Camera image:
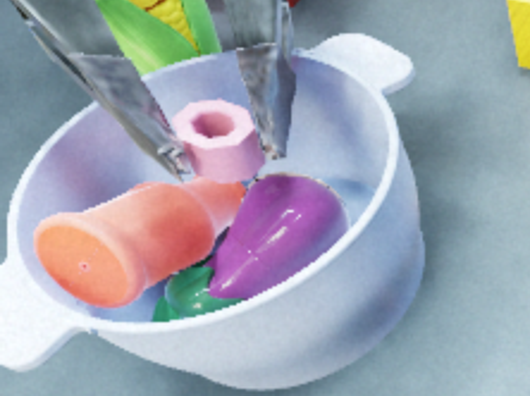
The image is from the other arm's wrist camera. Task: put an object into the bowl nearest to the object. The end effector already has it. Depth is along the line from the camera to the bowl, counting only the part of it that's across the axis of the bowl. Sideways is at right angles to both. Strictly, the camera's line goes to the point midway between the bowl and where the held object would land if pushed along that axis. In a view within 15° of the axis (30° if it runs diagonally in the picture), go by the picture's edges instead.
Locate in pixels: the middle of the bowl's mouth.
(209, 171)

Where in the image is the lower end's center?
(228, 159)

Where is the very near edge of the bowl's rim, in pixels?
(296, 281)

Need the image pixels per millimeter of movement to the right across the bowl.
3.3

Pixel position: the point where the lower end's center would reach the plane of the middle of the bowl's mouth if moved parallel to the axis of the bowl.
(239, 173)

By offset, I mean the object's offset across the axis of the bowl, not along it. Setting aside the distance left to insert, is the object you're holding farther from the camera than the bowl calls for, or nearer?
Nearer

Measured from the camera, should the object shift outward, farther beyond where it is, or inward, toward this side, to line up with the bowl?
Outward

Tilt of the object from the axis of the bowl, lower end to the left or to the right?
Left

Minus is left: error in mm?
6.8 mm

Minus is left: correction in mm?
-6.8 mm
